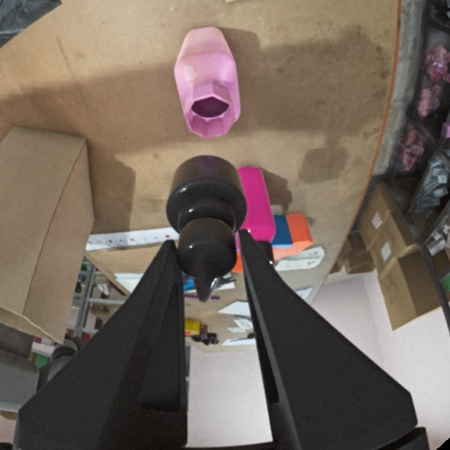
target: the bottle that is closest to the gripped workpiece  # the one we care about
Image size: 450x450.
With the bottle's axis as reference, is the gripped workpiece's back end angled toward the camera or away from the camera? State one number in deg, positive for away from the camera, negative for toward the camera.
-14
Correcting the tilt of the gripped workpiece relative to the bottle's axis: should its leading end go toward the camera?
yes
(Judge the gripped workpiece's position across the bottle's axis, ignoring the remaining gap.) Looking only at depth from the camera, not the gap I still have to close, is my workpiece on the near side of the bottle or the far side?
It's on the far side.
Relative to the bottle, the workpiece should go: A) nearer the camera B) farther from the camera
A
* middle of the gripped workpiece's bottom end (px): [206, 187]
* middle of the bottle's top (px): [210, 117]
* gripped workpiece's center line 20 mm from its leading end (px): [206, 211]
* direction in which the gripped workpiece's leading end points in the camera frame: [0.04, -0.47, 0.88]
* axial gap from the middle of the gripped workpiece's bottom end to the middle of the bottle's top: 37 mm
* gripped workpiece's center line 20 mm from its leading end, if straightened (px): [206, 219]
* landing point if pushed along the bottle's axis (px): [205, 143]
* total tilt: 14°
